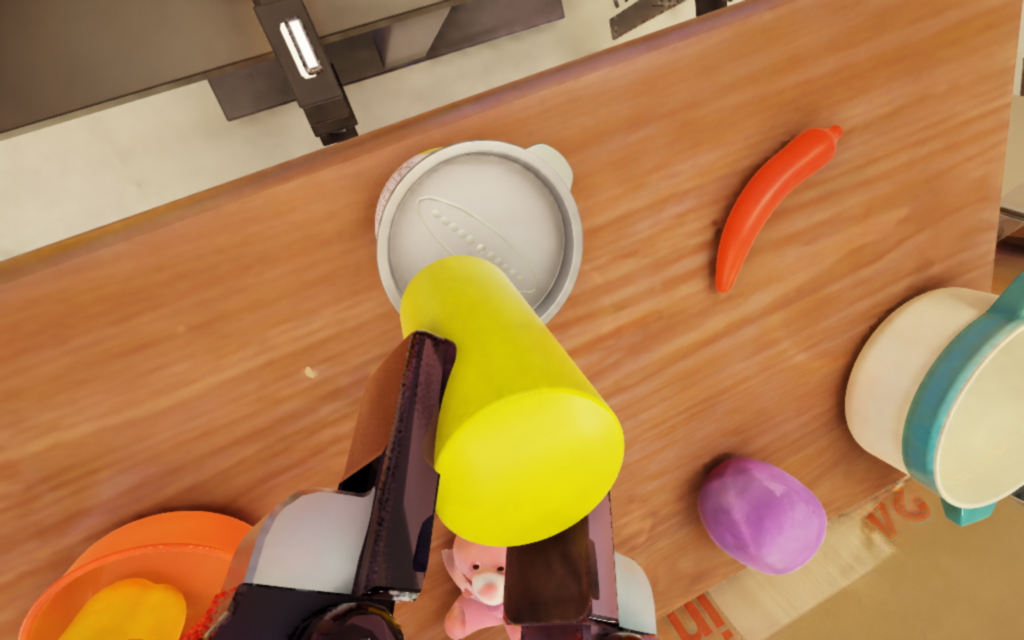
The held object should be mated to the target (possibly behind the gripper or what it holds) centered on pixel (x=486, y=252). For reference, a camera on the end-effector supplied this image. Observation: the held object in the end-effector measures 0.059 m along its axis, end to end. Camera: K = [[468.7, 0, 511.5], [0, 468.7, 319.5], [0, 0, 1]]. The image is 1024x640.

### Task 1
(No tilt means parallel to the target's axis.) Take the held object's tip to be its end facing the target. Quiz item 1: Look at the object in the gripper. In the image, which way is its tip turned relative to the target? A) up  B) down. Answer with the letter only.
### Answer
A
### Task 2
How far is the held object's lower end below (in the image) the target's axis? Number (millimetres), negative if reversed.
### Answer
8.8
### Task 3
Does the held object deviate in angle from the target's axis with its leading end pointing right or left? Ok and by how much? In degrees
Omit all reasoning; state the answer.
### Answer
1° right
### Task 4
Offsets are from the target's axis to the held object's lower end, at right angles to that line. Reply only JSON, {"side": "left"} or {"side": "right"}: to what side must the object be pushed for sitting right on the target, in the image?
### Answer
{"side": "right"}
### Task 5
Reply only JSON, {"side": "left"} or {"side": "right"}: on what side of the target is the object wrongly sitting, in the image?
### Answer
{"side": "left"}
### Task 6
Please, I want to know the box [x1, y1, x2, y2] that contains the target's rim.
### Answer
[389, 152, 573, 341]
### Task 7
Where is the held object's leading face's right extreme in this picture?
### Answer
[515, 305]
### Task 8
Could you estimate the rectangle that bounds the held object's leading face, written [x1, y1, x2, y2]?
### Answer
[399, 254, 515, 361]
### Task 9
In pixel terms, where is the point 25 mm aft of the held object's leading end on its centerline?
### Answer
[480, 359]
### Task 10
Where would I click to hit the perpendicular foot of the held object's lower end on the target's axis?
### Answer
[513, 273]
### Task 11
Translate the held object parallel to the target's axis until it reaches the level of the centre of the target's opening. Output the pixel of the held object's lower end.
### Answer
[442, 283]
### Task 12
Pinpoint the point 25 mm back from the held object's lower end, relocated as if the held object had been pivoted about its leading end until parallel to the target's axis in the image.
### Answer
[482, 346]
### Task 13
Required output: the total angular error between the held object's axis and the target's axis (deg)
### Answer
7
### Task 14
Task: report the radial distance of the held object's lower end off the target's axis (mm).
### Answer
16.8
